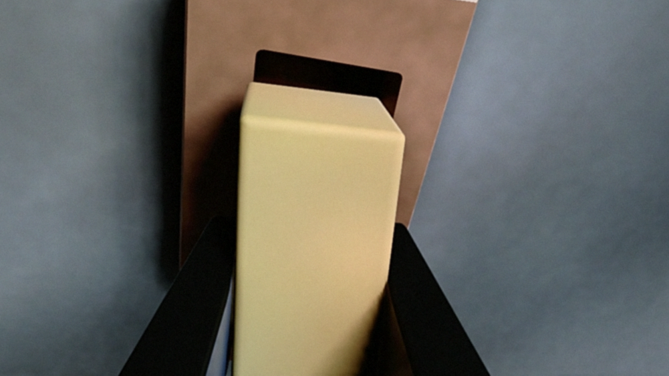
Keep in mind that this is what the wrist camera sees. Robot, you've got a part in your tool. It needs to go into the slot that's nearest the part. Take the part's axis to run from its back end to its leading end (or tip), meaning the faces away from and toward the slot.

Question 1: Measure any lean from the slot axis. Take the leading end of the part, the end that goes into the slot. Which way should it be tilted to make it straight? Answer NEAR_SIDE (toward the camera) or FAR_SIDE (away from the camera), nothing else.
NEAR_SIDE
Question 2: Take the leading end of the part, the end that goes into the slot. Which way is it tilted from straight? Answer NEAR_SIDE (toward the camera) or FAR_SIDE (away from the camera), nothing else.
FAR_SIDE
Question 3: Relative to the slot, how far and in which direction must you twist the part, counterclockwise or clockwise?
Twist it 3° clockwise.
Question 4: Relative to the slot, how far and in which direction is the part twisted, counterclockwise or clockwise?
It's twisted 3° counterclockwise.
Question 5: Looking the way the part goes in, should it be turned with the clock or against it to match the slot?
With it
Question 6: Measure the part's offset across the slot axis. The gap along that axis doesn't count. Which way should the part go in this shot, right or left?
It should go right.
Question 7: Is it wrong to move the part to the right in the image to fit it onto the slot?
No
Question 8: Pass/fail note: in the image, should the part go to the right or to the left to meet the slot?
To the right
